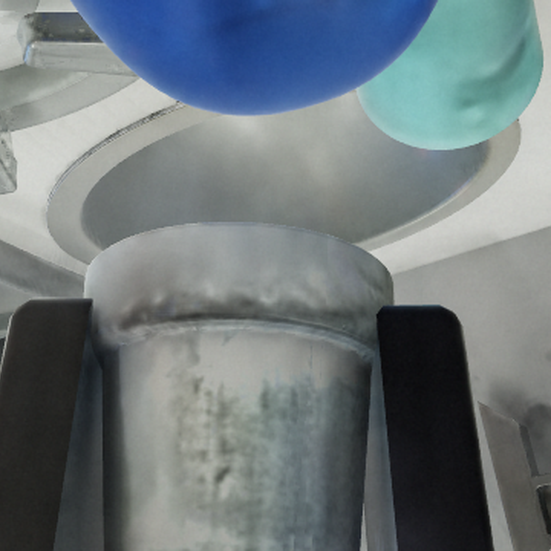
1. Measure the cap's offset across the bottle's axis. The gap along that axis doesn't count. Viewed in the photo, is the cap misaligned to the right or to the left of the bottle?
Left
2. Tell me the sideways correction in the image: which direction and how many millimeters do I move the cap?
Right, 7.5 mm
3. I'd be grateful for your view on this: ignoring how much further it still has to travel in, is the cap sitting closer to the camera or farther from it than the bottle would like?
farther
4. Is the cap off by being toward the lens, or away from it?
Away from the lens, 1.4 mm.
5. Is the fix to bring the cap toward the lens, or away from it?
Toward the lens, 1.4 mm.
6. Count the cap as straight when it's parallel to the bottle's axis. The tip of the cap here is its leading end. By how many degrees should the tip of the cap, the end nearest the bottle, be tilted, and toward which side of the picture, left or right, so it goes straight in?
11° to the left
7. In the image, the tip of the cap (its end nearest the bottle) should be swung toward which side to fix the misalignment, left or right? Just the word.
left
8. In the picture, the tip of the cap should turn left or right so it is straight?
left
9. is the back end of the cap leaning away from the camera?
no
